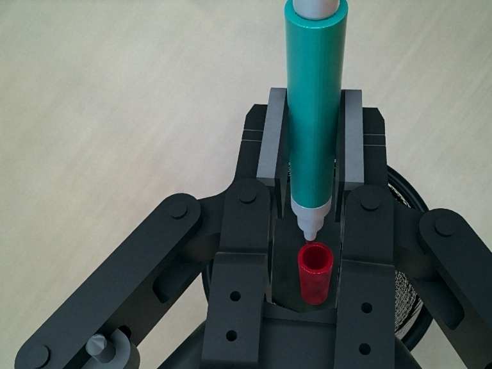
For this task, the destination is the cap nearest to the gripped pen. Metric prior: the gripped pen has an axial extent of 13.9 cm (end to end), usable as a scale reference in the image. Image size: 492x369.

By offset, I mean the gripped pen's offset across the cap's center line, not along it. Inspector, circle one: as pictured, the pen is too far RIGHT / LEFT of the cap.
Left
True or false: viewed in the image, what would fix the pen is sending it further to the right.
True
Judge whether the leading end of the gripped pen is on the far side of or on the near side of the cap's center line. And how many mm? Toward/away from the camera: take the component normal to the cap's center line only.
Far side, 1.8 mm
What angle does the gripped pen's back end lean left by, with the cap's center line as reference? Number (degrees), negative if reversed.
0
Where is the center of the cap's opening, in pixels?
(315, 257)
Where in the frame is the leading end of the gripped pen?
(309, 243)
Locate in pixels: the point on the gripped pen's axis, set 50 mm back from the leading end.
(311, 182)
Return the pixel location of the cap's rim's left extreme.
(302, 257)
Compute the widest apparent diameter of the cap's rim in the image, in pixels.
26 px
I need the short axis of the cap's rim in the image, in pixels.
23 px
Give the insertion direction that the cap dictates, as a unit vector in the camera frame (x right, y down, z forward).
[0.10, 0.57, 0.82]
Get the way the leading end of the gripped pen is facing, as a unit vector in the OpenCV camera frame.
[0.09, 0.56, 0.83]
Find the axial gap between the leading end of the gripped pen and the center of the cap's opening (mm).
11.1 mm
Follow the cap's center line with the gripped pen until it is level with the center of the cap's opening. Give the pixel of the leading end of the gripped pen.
(309, 253)
